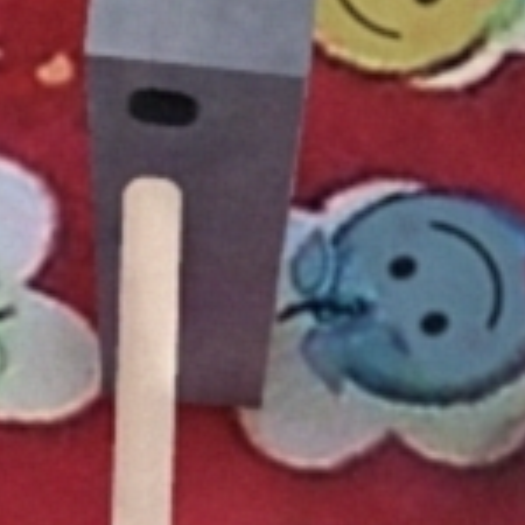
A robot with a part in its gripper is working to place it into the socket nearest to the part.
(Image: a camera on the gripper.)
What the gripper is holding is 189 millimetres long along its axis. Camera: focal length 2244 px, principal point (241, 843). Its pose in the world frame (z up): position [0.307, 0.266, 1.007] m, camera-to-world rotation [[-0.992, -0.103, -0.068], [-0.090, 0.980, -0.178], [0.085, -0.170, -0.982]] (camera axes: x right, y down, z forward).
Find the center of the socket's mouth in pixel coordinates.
(163, 107)
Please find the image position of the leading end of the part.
(152, 188)
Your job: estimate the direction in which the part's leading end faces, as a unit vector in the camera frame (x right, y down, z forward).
[0.02, -0.98, 0.18]
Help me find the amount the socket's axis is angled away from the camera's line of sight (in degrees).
62
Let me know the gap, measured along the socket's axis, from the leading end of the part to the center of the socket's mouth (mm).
6.0
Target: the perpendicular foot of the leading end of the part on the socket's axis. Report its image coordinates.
(156, 175)
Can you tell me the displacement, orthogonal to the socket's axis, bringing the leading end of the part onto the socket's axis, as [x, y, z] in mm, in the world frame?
[-0.2, 0.0, 2.4]
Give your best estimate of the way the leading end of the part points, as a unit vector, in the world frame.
[0.07, -1.00, -0.01]
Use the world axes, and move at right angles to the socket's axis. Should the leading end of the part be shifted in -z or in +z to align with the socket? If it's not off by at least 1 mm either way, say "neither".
+z
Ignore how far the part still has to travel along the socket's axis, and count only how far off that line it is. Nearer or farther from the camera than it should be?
farther
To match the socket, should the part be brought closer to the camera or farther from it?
Closer
